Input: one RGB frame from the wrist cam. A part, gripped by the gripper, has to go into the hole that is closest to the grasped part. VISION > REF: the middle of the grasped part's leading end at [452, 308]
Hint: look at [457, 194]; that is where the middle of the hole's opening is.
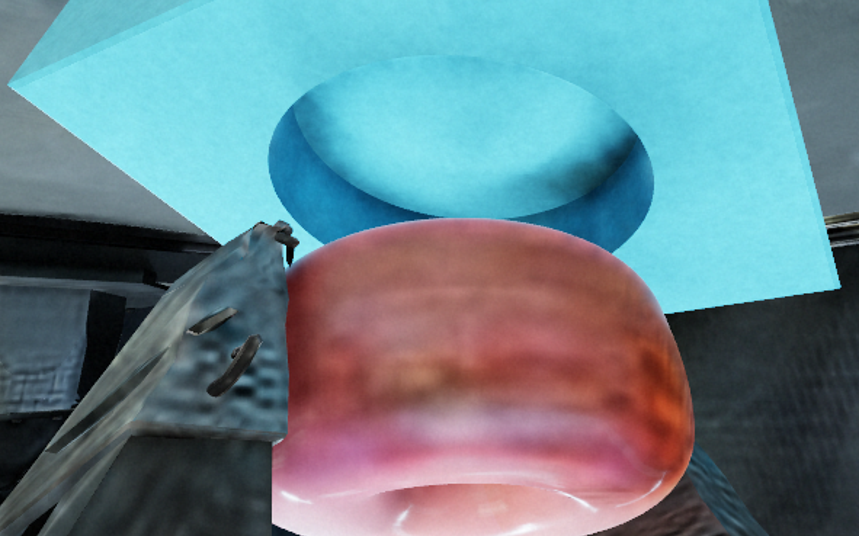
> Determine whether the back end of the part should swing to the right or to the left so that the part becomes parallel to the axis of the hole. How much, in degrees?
6° left
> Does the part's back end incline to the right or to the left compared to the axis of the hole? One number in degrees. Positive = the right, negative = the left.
+6
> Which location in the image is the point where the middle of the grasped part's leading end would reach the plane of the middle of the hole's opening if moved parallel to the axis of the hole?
[462, 195]
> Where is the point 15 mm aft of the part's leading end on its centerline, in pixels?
[456, 416]
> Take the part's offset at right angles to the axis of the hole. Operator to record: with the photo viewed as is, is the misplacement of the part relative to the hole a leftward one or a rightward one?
Rightward
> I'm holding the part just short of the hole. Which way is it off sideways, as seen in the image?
Right.
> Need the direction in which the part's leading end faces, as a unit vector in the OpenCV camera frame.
[-0.02, -0.74, 0.68]
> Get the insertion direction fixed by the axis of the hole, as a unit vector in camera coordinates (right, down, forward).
[0.09, -0.73, 0.68]
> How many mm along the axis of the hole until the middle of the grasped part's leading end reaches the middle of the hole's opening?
20.0 mm
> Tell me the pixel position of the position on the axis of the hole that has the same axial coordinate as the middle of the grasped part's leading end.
[446, 307]
